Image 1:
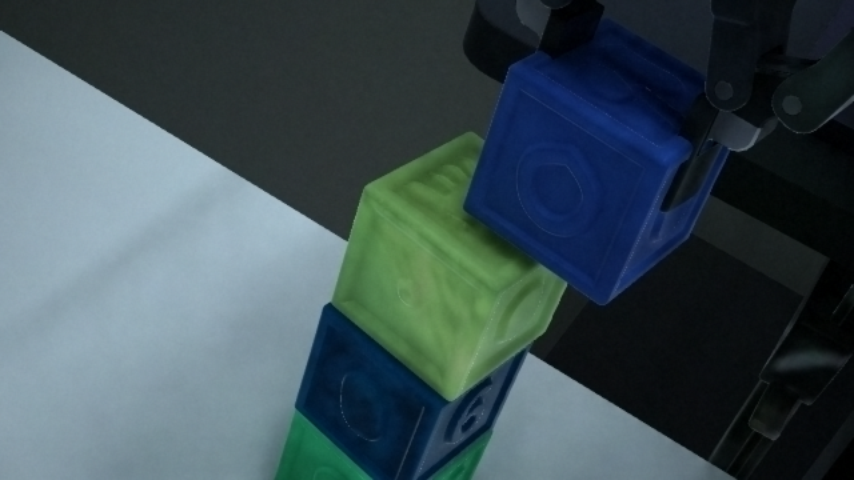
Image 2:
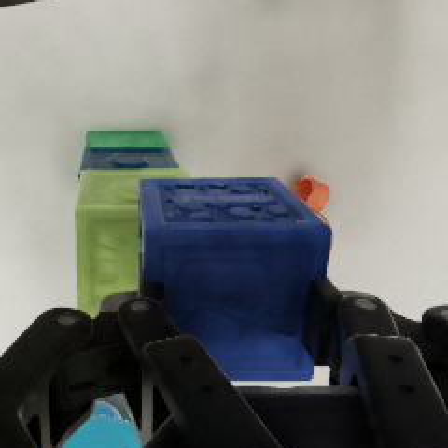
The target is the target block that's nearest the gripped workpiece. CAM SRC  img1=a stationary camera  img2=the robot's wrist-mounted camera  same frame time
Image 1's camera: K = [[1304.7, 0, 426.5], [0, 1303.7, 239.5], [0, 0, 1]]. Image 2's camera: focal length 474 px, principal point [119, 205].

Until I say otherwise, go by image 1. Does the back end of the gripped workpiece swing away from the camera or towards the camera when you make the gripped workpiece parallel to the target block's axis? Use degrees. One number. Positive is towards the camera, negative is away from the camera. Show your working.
Leading end at [575, 225]
50 mm back along its center line: [629, 93]
If it were straight, that would be at [633, 98]
The difference has a component of 3.8 px away from the camera
At about 1.84 px/mm, that's 3.8 / 1.84 = 2.1 mm
Its back end leans asin(2.1 / 50) = 2° that way, so its leading end points towards the camera
Final answer: +2

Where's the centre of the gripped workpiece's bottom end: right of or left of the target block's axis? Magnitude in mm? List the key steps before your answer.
Leading end at [575, 225], target block at [483, 201]
Gap along the axis ≈ 3.4 mm
Pushed straight on, it lands at [572, 233]
Its miss has a component of 94.3 px right
Scale that way ≈ 3.21 px/mm
Offset = 94.3 / 3.21 = 29.4 mm
Final answer: Right, 29.4 mm

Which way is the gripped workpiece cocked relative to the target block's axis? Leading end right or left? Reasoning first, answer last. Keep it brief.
Leading end at [575, 225]
50 mm back along its center line: [629, 93]
If it were straight, that would be at [633, 98]
The difference has a component of 4.9 px left
At about 3.51 px/mm, that's 4.9 / 3.51 = 1.4 mm
Its back end leans asin(1.4 / 50) = 2° that way, so its leading end points right
Final answer: Right
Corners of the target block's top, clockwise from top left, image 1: [364, 183], [470, 126], [597, 219], [498, 288]
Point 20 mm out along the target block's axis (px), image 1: [502, 153]
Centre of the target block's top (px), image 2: [140, 266]
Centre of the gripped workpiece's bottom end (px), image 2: [205, 239]
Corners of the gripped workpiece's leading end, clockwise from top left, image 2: [138, 177], [278, 175], [266, 296], [139, 297]
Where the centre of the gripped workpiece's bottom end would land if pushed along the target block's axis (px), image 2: [203, 236]

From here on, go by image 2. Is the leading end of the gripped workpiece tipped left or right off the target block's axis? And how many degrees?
Right, 2°

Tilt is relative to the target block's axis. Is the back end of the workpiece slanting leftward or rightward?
It slants leftward.
